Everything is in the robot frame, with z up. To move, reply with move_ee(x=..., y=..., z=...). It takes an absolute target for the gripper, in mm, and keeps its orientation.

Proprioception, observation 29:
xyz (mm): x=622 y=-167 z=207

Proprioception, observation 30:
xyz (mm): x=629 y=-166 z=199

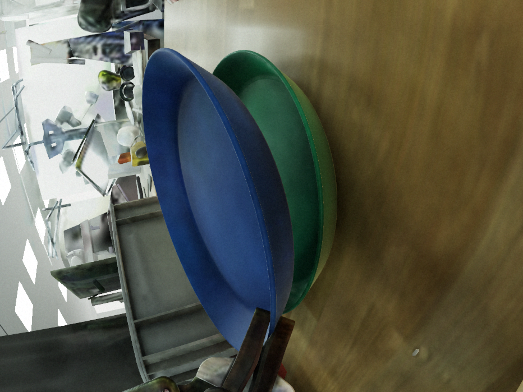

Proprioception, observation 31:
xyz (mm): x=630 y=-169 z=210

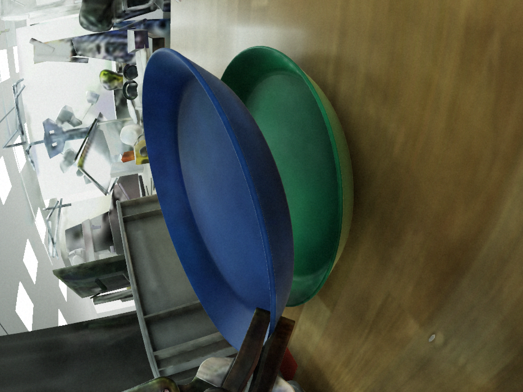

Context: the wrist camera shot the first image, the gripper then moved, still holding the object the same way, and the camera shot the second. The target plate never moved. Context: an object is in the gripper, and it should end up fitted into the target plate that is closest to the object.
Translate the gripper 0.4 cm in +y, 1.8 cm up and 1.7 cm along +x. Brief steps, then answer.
Now at x=630 y=-169 z=210
Move by x=17 y=4 z=18
x: 630 + 17 = 647
y: -169 + 4 = -165
z: 210 + 18 = 228
Answer: move_ee(x=647, y=-165, z=228)
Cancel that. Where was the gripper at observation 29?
x=622 y=-167 z=207
